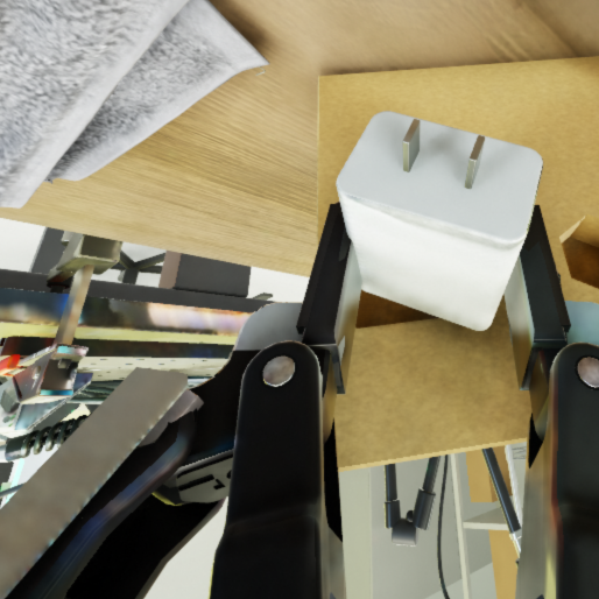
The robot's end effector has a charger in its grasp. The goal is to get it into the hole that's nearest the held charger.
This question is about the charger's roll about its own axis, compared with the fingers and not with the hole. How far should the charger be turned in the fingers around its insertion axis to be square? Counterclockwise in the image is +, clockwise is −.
18°

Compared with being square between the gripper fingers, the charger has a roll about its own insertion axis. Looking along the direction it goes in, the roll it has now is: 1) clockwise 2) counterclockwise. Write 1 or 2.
1

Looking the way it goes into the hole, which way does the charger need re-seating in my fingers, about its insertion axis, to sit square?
Counterclockwise

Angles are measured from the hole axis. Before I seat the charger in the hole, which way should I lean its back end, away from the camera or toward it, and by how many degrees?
Toward the camera, by 7 degrees.

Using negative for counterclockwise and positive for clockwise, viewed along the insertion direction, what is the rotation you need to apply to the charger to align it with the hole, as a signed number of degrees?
-27°

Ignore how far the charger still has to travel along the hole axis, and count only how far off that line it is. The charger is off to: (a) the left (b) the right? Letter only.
b
